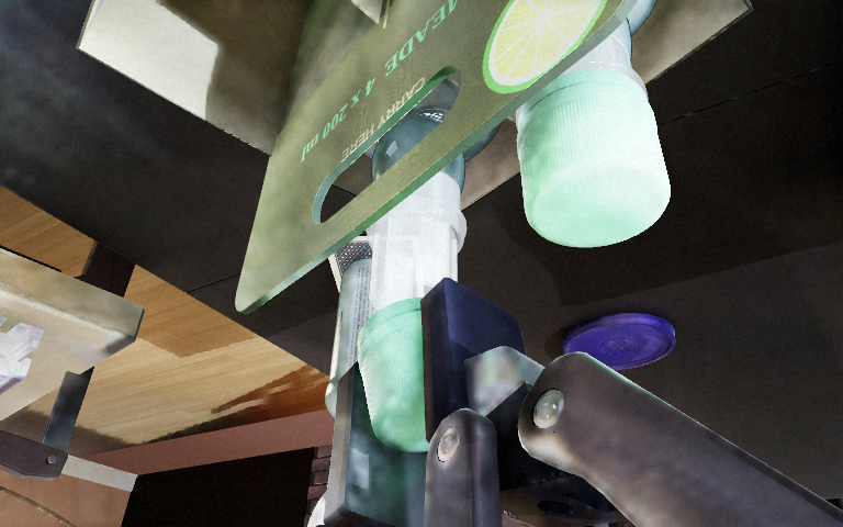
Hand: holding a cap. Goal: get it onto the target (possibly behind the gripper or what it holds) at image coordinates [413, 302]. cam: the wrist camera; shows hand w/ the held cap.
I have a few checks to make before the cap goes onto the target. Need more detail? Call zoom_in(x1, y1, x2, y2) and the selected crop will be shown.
zoom_in(320, 260, 470, 410)
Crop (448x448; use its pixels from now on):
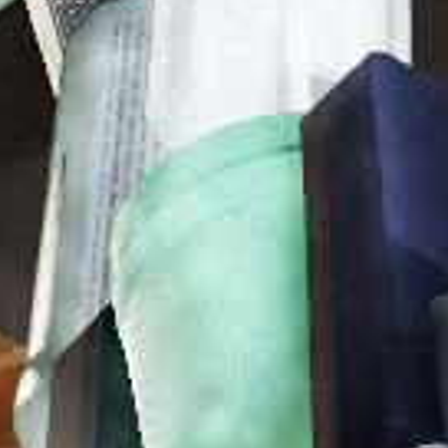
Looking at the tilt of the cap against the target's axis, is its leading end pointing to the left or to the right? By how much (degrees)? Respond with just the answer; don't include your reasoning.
left, 13°
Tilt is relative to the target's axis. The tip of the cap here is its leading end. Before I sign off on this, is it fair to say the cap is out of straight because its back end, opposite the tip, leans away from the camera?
No
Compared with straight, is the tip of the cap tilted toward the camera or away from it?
The tip is tilted 13° away from the camera.
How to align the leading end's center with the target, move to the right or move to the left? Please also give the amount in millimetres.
0.0 mm
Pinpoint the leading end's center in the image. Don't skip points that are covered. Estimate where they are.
(274, 224)
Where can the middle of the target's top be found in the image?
(278, 127)
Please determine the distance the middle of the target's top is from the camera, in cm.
14.3 cm
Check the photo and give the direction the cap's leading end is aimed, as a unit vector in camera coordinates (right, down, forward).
[-0.21, -0.67, 0.71]
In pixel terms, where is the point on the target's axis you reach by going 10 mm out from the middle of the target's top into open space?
(274, 243)
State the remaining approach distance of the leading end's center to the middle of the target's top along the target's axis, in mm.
8.3 mm
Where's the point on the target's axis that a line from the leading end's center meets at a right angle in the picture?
(275, 222)
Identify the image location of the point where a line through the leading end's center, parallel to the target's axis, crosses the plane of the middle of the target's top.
(278, 129)
